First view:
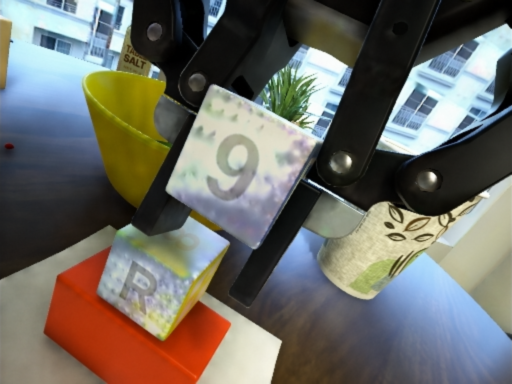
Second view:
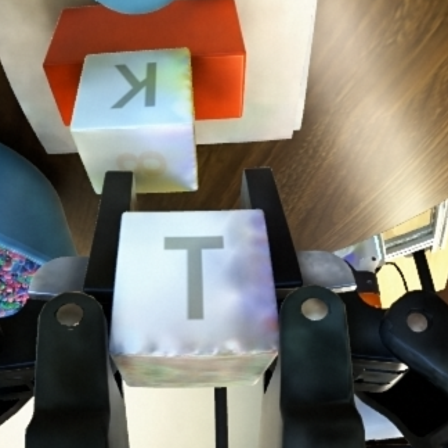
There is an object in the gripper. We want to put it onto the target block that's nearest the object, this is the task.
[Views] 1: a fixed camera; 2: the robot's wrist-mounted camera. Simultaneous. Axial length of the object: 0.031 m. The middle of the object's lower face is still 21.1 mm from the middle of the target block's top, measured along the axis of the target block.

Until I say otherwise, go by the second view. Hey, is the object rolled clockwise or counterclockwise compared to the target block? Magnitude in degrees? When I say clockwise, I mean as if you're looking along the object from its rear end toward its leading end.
clockwise, 3°
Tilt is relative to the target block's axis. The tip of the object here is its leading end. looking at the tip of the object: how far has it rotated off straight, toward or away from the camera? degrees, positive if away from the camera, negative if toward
+6°
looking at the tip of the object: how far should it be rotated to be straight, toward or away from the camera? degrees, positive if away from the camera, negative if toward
-6°
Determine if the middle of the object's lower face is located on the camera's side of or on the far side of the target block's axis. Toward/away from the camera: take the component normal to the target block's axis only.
far side
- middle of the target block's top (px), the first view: (179,236)
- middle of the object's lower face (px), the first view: (229,209)
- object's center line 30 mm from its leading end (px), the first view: (276,119)
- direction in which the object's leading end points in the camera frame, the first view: [-0.45, 0.85, 0.27]
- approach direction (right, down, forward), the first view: [-0.42, 0.82, 0.38]
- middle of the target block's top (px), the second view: (138,164)
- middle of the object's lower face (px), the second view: (191,245)
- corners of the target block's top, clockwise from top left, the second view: (67,130), (194,123), (198,192), (95,195)
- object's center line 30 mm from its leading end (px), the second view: (193,371)
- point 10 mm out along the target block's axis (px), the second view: (136,198)
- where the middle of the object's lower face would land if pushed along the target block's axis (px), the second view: (189,171)
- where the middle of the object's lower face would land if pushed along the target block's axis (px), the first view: (204,261)
